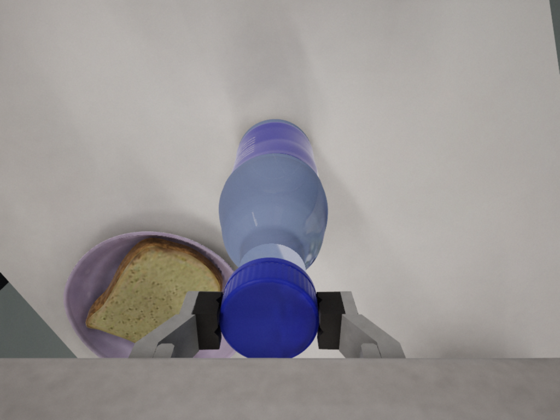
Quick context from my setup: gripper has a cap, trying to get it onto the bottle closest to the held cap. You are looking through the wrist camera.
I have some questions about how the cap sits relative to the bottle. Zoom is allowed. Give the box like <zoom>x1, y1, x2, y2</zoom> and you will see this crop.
<zoom>140, 170, 350, 380</zoom>
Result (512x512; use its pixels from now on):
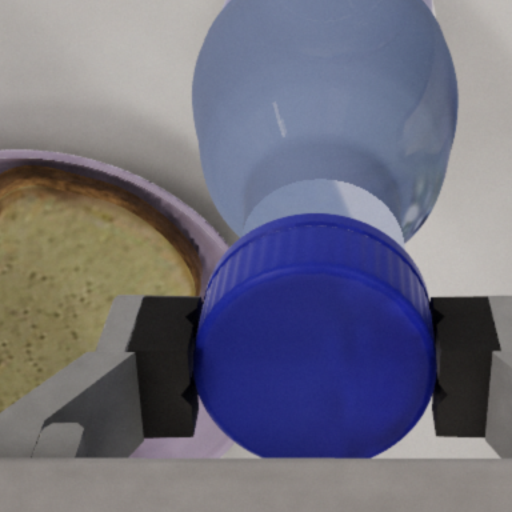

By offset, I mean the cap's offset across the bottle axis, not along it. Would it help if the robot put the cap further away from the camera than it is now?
Yes

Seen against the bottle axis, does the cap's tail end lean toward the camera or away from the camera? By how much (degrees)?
6° toward

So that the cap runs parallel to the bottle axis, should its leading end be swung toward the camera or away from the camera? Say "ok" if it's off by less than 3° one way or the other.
Toward
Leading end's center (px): [316, 314]
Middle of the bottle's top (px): [323, 249]
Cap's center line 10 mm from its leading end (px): [315, 345]
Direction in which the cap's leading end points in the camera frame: [0.00, -0.32, 0.95]
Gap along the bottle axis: 30 mm
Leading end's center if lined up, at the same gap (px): [323, 343]
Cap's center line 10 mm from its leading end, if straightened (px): [316, 351]
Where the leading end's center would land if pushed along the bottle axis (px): [318, 222]
